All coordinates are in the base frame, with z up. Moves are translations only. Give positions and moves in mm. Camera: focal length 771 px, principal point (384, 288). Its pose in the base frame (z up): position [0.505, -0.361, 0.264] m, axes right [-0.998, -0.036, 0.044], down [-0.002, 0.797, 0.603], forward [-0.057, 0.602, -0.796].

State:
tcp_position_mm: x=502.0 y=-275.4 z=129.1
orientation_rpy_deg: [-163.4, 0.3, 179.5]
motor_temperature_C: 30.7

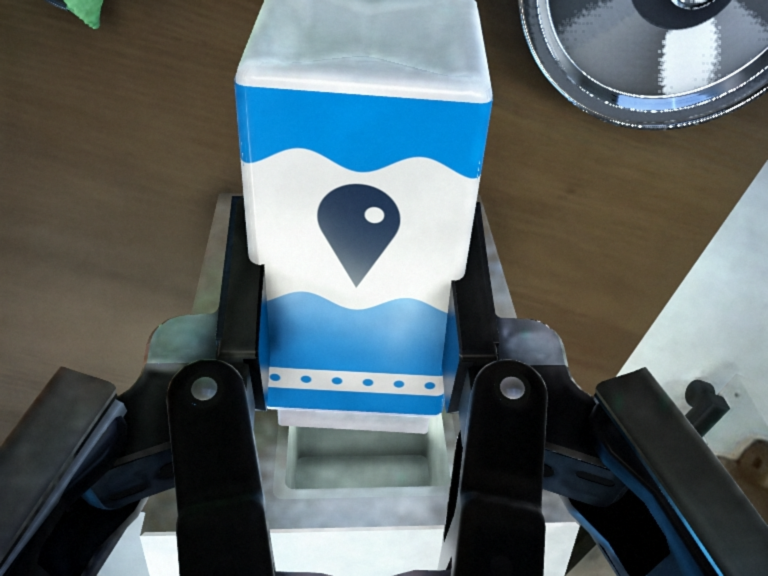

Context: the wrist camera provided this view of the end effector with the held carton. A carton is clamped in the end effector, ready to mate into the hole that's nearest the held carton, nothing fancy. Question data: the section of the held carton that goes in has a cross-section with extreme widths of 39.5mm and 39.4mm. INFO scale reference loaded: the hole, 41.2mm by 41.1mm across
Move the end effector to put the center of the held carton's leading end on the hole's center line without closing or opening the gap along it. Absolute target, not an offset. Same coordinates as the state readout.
x=498.4 y=-275.4 z=124.6
